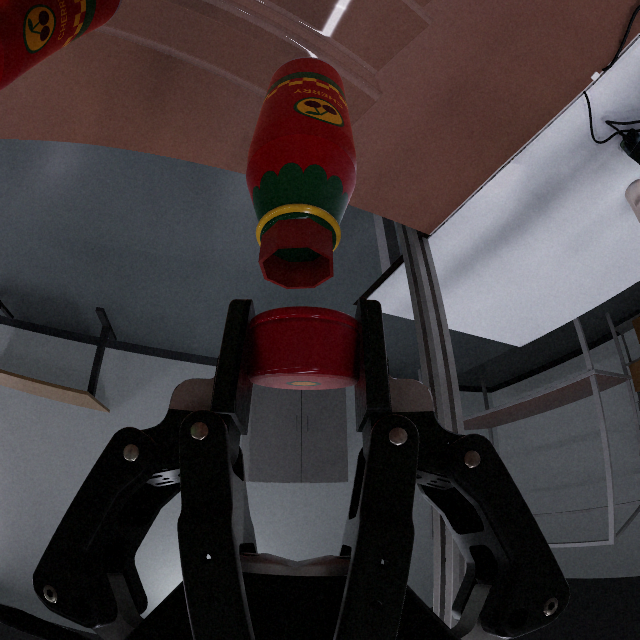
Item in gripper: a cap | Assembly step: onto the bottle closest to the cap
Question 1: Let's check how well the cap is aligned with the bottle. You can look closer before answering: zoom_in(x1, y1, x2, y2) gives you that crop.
zoom_in(190, 160, 440, 410)
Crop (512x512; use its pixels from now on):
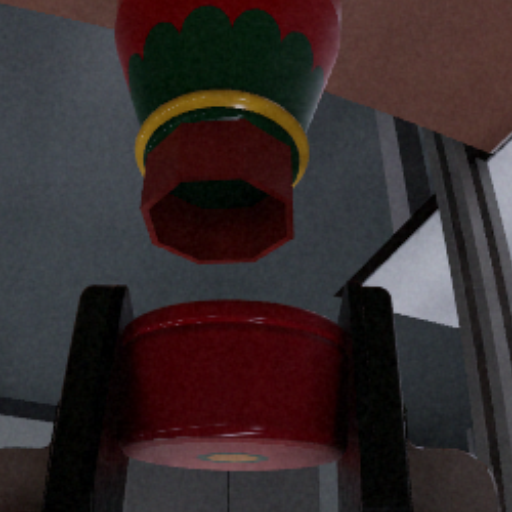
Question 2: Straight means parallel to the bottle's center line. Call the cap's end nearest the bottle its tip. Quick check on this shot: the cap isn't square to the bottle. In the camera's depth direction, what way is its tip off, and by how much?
Toward the camera, 8°
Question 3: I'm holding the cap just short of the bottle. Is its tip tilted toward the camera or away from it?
Toward the camera.
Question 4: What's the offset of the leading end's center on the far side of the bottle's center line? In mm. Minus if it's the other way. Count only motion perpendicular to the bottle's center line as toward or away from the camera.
-8.4
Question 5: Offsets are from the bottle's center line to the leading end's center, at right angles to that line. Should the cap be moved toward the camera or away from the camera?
away from the camera
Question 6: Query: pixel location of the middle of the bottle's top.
[219, 223]
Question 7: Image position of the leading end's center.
[234, 339]
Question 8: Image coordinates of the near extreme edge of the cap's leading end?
[237, 296]
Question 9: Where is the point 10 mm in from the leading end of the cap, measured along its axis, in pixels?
[233, 401]
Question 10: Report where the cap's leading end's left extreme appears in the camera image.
[121, 336]
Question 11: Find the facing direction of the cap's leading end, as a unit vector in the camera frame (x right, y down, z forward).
[0.00, -0.94, 0.33]
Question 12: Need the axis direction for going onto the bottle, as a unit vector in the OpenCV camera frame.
[-0.01, -0.89, 0.46]
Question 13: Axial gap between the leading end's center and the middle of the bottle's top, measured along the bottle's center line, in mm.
28.7 mm
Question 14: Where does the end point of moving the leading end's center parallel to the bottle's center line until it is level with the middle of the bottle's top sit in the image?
[237, 196]
